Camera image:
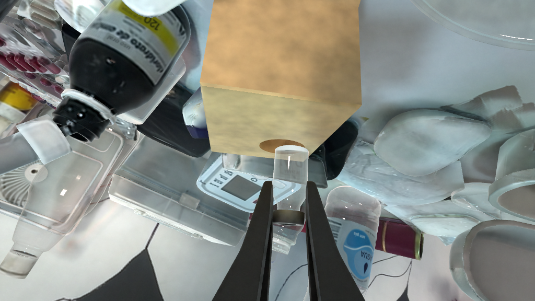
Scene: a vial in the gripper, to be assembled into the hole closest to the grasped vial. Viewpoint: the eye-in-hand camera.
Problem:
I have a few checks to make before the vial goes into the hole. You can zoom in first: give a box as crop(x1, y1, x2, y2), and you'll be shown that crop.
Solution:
crop(240, 90, 400, 250)
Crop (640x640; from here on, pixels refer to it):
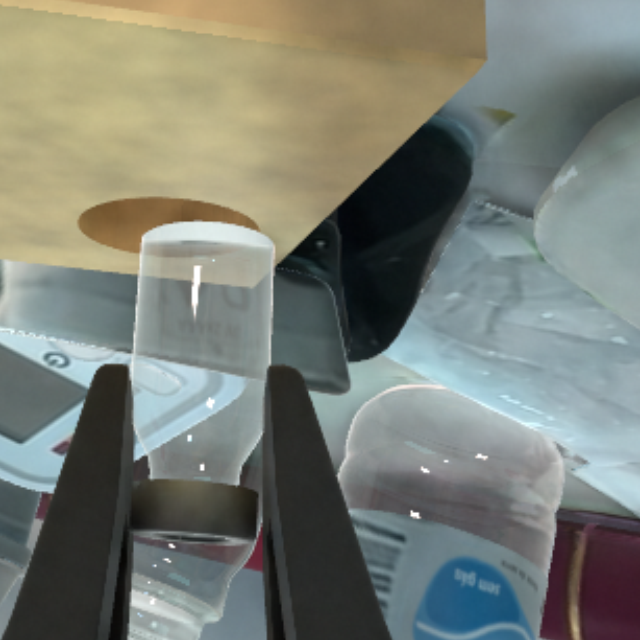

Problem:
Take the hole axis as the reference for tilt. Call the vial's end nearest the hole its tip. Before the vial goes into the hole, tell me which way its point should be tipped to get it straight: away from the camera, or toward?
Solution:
Toward

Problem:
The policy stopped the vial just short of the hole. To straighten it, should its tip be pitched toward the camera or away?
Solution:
Its tip should be pitched toward the camera.

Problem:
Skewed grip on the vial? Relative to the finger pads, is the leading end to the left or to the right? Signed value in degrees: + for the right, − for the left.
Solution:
3.0

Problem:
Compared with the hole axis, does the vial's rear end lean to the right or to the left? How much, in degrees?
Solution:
0.4 degrees left

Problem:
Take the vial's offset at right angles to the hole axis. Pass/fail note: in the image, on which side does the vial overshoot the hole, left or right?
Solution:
Right

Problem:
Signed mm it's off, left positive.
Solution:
-4.8 mm

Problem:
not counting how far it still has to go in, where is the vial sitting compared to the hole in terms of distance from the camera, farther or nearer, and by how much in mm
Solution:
farther, 3.5 mm
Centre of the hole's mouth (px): x=168, y=229
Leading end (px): x=207, y=245
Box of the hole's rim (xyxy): [77, 197, 260, 257]
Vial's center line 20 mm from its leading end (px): x=198, y=409
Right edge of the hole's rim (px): x=260, y=234
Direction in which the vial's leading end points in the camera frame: [0.08, -0.94, 0.34]

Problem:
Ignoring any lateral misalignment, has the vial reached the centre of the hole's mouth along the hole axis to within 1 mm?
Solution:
Yes
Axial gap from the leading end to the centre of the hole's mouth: 0.5 mm
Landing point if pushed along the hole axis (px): x=207, y=241
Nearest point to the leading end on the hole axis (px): x=168, y=234
